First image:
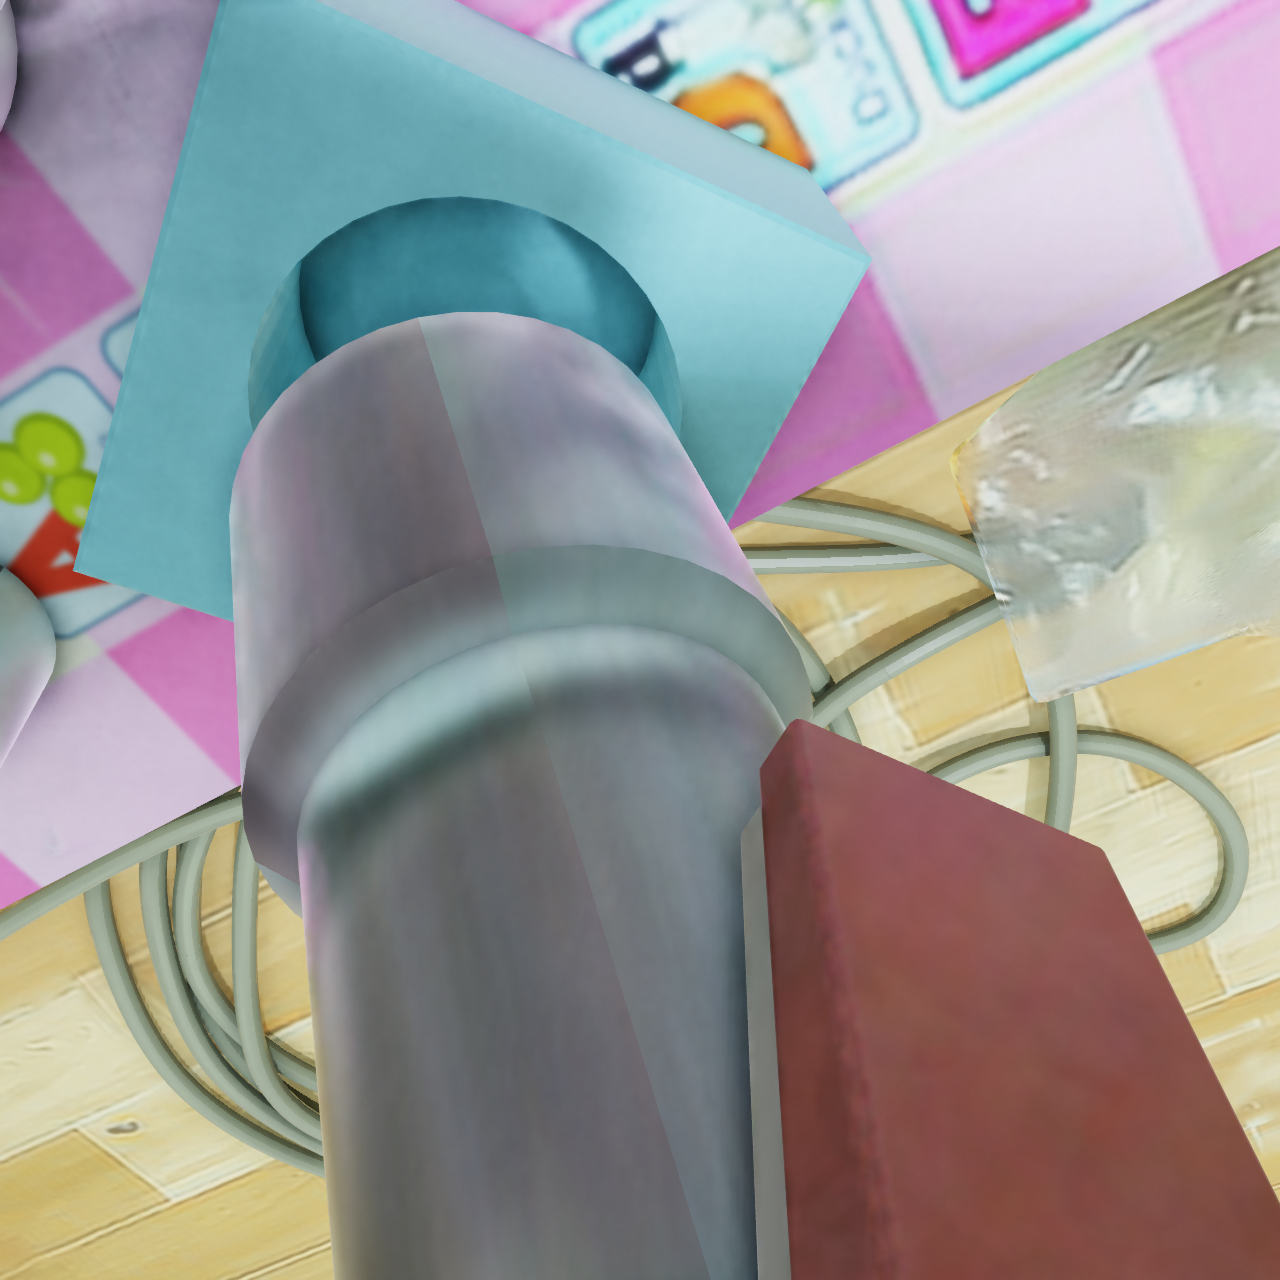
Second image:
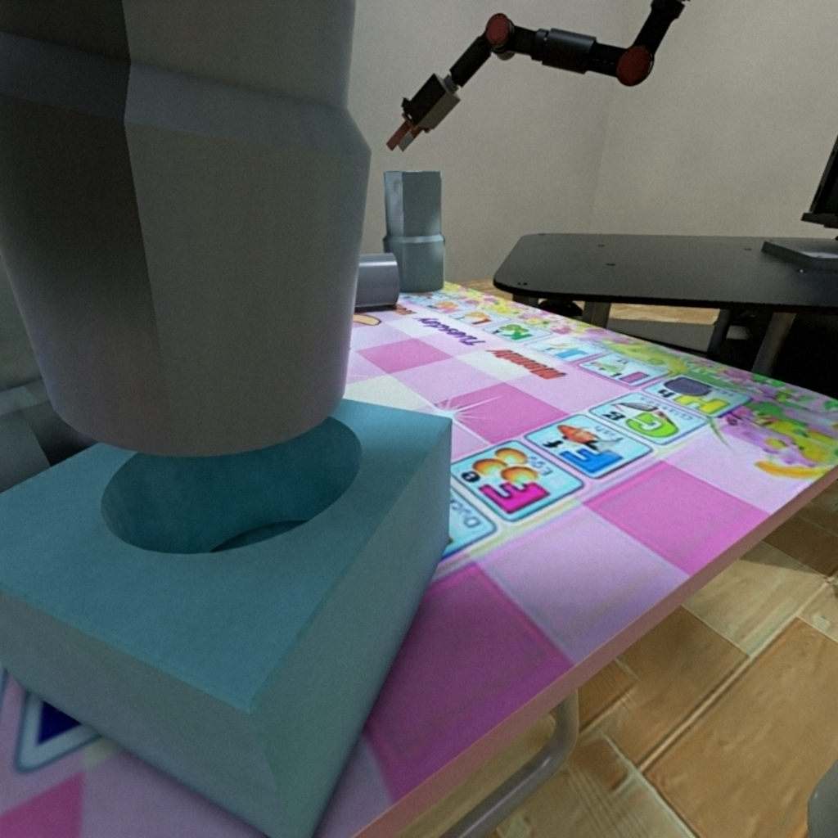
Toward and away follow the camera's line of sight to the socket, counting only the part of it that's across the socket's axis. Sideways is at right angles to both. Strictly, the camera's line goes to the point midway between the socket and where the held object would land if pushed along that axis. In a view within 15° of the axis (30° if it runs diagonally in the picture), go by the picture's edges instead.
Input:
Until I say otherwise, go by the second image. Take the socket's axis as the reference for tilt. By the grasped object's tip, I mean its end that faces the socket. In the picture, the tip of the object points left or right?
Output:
left
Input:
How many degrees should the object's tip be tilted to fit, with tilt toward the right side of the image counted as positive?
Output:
8°
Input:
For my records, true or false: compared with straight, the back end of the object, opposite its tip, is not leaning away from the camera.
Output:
True
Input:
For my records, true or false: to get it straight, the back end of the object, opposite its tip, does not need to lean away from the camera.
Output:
False
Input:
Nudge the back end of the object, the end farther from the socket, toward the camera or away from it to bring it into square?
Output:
Away from it
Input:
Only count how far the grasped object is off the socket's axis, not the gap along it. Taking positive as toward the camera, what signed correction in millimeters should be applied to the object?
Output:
-2.4 mm
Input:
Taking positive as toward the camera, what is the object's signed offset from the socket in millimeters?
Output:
+2.4 mm
